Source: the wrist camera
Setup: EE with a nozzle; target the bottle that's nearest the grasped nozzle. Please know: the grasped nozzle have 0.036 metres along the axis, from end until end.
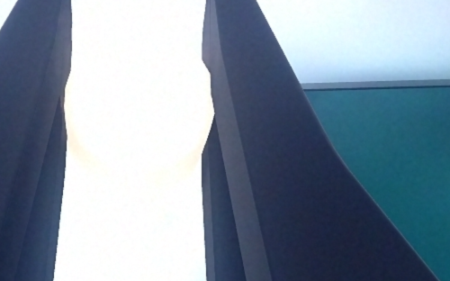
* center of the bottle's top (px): (135, 176)
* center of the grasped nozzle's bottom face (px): (135, 134)
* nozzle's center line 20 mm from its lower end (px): (135, 92)
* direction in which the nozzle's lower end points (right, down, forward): [0.02, 0.40, 0.92]
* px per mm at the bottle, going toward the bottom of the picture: 6.1
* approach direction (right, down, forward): [0.02, 0.43, 0.90]

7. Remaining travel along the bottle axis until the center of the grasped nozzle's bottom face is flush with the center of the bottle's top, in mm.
Hard to tell when looking along the axis: about 28 to 45 mm. A look from the side would settle it.
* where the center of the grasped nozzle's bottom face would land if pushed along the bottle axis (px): (136, 198)

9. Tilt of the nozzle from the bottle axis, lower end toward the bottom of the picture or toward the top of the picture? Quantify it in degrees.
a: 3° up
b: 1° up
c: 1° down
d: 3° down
a

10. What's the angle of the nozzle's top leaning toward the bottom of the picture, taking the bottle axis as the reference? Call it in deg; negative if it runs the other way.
3

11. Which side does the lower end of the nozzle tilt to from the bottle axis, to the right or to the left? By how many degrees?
0°

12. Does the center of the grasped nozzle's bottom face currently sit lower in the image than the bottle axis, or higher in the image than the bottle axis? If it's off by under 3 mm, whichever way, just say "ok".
lower
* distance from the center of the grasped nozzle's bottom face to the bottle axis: 3.6 mm
